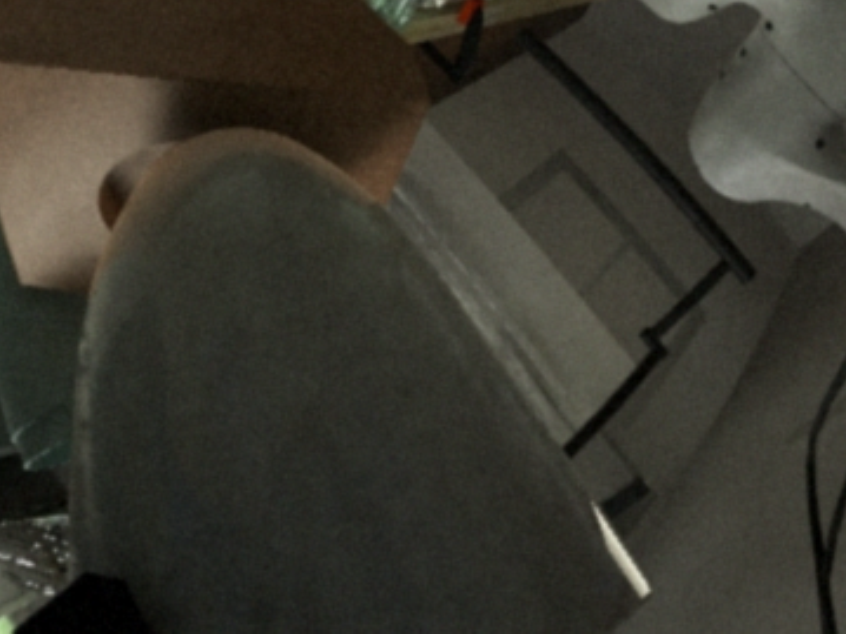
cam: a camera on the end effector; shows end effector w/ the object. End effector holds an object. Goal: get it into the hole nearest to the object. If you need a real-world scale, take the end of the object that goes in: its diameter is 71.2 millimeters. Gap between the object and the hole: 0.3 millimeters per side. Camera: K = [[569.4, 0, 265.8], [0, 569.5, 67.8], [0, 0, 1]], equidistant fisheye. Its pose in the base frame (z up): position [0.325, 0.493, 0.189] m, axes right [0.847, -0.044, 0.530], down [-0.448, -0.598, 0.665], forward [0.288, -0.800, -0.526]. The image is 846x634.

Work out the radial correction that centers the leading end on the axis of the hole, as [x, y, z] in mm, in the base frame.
[-13.9, -15.3, -2.6]

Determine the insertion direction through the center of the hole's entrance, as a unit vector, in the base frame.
[0.47, -0.28, -0.84]

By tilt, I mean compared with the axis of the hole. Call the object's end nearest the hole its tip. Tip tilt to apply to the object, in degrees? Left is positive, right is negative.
-9°

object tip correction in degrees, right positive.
9

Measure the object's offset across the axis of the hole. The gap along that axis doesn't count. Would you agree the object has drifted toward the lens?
Yes

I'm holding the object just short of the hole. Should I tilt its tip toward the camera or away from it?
Toward the camera.

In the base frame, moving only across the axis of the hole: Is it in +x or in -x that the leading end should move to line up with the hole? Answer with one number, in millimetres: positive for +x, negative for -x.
-13.9

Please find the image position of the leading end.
(231, 208)

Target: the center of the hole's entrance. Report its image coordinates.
(198, 213)

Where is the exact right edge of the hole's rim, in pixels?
(298, 217)

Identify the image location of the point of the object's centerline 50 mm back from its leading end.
(261, 328)

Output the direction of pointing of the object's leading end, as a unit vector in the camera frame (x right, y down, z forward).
[-0.20, -0.42, 0.89]

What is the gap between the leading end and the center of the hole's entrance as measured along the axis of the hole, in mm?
11.4 mm

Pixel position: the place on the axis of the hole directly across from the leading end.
(196, 239)

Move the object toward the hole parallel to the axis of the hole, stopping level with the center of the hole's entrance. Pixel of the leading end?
(231, 182)
